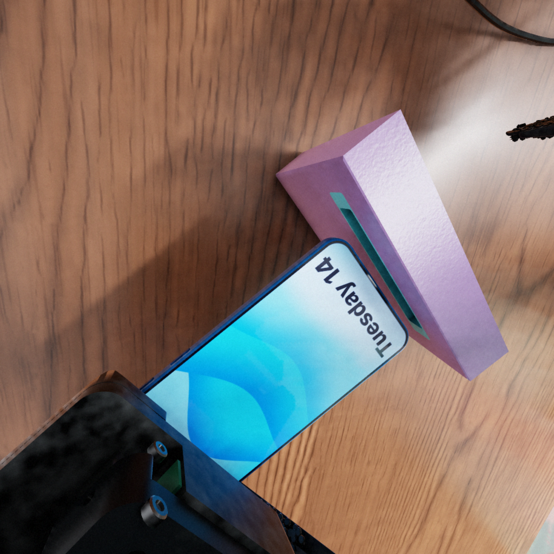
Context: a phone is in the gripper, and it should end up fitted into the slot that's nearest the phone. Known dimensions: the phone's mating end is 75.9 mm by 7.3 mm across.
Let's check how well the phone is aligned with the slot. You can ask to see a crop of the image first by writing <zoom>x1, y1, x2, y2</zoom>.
<zoom>160, 140, 480, 460</zoom>
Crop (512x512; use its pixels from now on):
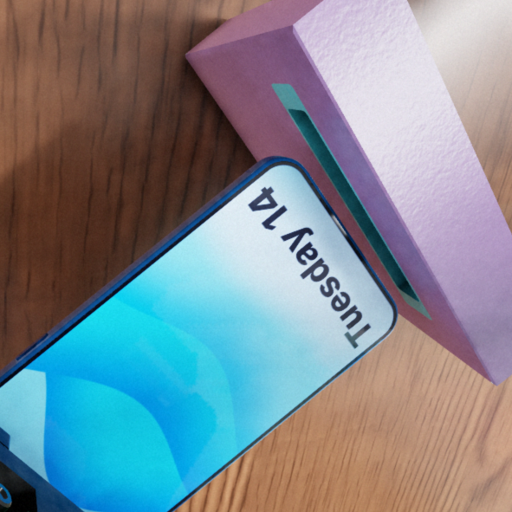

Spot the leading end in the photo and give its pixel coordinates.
(348,236)

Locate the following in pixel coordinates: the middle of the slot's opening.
(358,212)

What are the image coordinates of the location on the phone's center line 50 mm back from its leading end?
(228,333)

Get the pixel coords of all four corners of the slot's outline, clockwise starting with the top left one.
(287,108), (304,110), (420,303), (398,288)

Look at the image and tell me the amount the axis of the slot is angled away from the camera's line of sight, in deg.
74°

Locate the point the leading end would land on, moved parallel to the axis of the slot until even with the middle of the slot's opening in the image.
(364,224)

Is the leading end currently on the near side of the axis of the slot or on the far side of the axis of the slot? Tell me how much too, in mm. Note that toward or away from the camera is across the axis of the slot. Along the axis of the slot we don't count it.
Far side, 4 mm

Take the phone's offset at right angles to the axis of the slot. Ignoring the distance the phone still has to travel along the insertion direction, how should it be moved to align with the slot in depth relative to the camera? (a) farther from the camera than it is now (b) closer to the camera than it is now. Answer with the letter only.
b

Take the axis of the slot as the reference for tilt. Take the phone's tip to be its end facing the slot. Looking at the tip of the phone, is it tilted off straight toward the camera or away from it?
Away

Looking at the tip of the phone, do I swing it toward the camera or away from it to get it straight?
Toward

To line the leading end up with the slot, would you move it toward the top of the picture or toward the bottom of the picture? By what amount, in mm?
Up, 4 mm

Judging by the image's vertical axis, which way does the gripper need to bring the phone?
Up

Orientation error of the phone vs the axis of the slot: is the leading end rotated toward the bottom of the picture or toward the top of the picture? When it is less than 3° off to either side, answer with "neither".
neither

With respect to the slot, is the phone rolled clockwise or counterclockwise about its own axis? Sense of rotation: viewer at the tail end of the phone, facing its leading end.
Counterclockwise

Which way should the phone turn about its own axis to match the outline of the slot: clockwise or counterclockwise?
Clockwise
